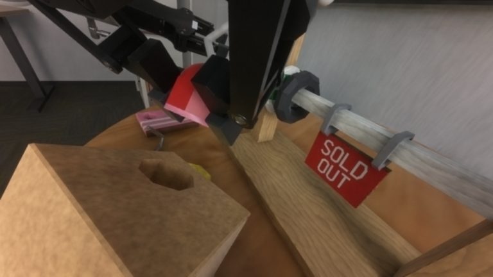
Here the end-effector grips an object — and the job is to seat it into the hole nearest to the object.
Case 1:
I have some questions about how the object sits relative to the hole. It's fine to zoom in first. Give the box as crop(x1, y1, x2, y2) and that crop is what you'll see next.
crop(50, 0, 310, 260)
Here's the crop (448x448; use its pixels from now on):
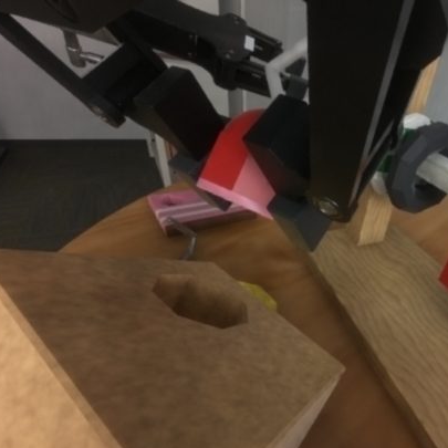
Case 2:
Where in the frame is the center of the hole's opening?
[205, 298]
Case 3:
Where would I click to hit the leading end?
[244, 207]
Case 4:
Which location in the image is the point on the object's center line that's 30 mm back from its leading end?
[295, 95]
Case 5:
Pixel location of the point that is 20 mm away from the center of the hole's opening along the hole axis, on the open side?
[243, 230]
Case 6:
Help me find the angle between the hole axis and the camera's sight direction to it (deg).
65 degrees
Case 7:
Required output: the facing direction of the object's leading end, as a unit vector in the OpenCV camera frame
[-0.41, 0.91, -0.02]
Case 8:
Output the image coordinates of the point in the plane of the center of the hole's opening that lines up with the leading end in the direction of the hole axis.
[194, 296]
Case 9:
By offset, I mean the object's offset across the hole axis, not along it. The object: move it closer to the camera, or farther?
Farther
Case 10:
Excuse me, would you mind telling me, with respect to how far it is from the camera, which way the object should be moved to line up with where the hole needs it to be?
Farther from the camera
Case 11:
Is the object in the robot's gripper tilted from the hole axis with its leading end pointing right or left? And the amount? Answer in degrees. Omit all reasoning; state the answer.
Right, 5 degrees
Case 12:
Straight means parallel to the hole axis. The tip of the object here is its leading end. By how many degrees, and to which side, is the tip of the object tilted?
5° to the right
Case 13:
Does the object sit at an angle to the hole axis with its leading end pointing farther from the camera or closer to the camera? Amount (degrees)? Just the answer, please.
Closer, 6 degrees
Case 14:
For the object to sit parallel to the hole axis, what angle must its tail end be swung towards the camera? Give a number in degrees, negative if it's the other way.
6
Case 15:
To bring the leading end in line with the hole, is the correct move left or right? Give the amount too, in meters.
Right, 0.0025 m
